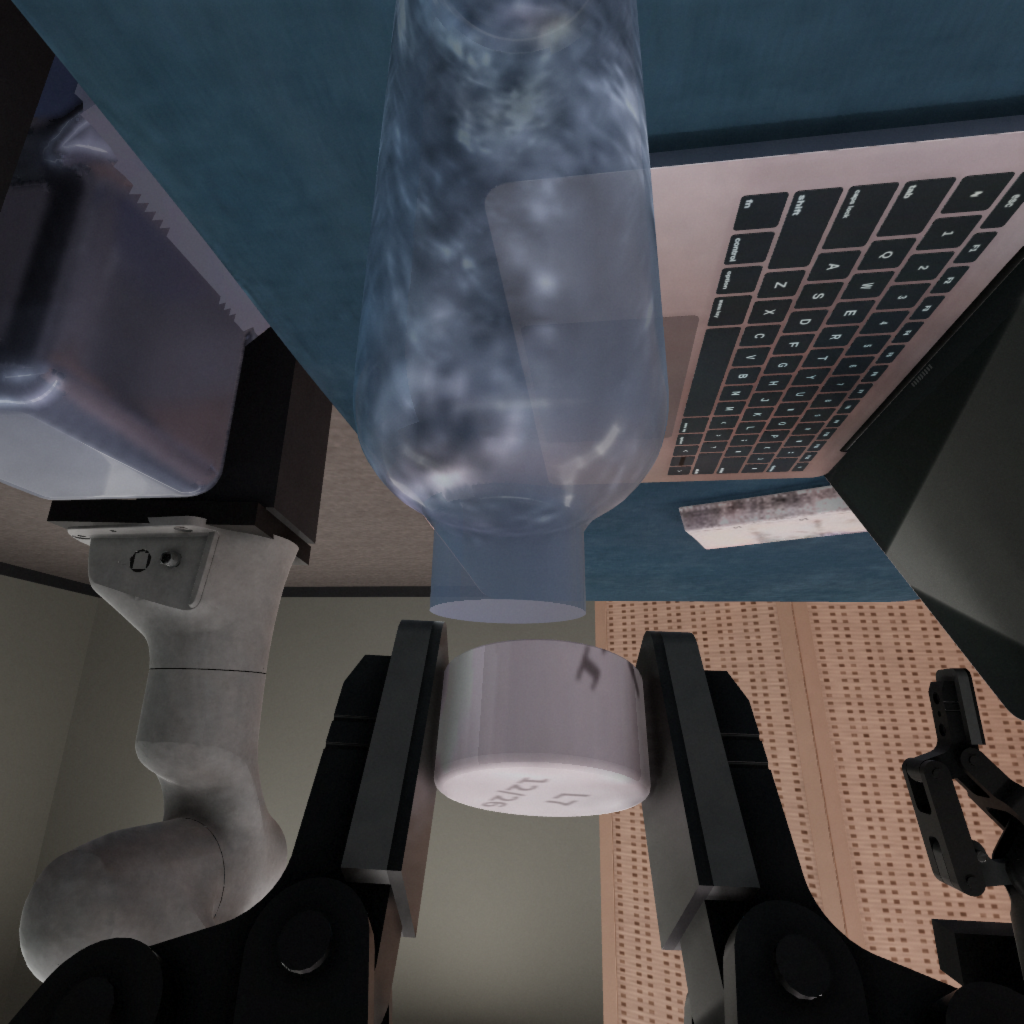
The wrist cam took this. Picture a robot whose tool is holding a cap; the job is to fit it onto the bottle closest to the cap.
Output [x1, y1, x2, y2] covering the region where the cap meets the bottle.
[340, 440, 740, 840]
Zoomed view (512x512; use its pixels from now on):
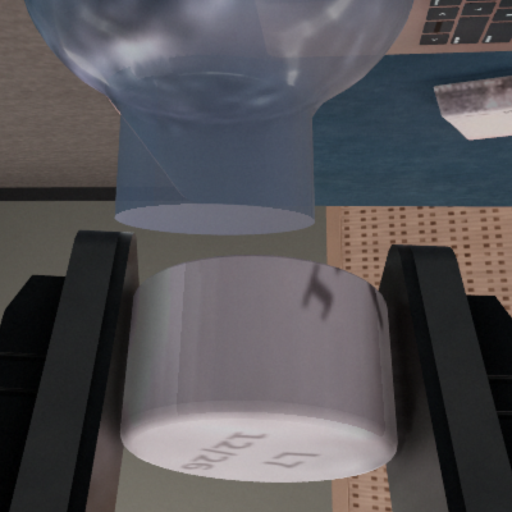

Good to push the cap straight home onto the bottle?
Not yet. Swing the cap's rear end 19.3° away from the camera, pivoting on its leading end. Shift the cap 5.9 mm left and 1.4 mm toward the camera. Then slide it straight on.

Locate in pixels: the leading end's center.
(258, 309)

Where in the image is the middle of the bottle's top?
(214, 221)

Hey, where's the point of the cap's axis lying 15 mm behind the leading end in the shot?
(256, 433)

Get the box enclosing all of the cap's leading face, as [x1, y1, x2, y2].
[133, 253, 386, 352]

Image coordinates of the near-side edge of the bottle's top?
(211, 203)

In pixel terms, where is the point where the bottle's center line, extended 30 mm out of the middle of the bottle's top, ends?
(208, 474)

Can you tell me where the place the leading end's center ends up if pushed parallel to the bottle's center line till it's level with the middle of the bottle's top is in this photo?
(259, 223)

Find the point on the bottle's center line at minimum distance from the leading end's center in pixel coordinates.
(212, 307)

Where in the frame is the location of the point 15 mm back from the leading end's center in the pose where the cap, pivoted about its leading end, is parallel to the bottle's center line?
(258, 437)
